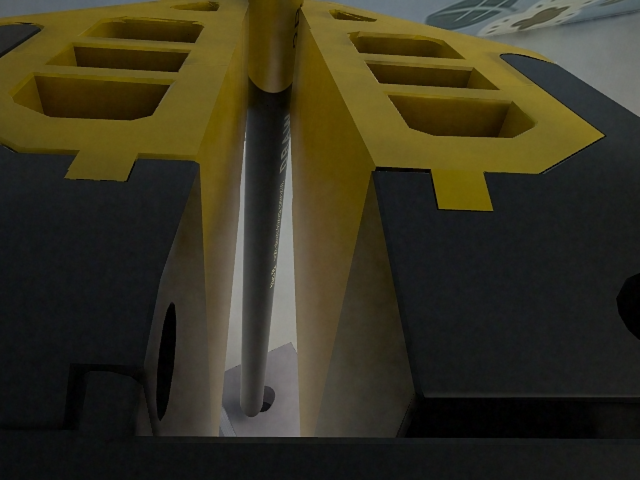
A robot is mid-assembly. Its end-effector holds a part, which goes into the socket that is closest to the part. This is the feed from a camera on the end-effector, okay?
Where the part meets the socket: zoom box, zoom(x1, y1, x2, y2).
zoom(200, 360, 300, 460)
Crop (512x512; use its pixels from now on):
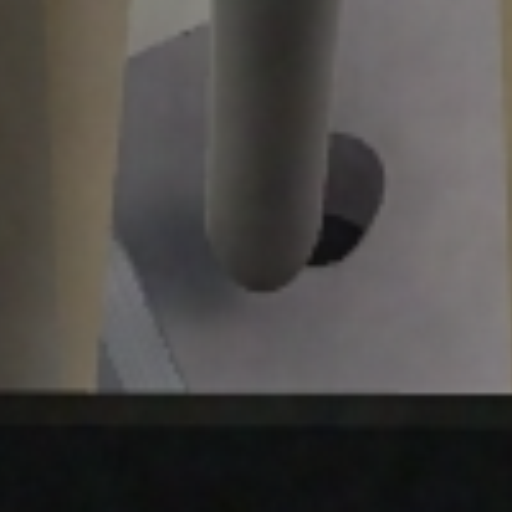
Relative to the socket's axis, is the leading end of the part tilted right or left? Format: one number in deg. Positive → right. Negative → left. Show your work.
Leading end at x=263, y=234
30 mm back along its center line: x=274, y=63
If it were straight, that would be at x=270, y=63
The difference has a component of 4.0 px right
At about 17.74 px/mm, that's 4.0 / 17.74 = 0.2 mm
Its back end leans asin(0.2 / 30) = 0° that way
So: 0
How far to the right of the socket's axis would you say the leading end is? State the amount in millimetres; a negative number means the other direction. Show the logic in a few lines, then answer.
Leading end at x=263, y=234, socket at x=314, y=194
Gap along the axis ≈ 4.9 mm
Pushed straight in, it lands at x=262, y=258
Its miss has a component of 47.6 px left
Scale that way ≈ 15.38 px/mm
Offset = 47.6 / 15.38 = 3.1 mm
So: -3.1
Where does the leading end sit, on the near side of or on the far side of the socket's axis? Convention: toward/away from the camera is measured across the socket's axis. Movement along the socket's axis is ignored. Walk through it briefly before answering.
Leading end at x=263, y=234, socket at x=314, y=194
Gap along the axis ≈ 4.9 mm
Pushed straight in, it lands at x=262, y=258
Its miss has a component of 66.6 px to the near side
Scale that way ≈ 14.96 px/mm
Offset = 66.6 / 14.96 = 4.5 mm
So: Near side
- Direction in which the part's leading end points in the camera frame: [-0.10, 0.53, 0.84]
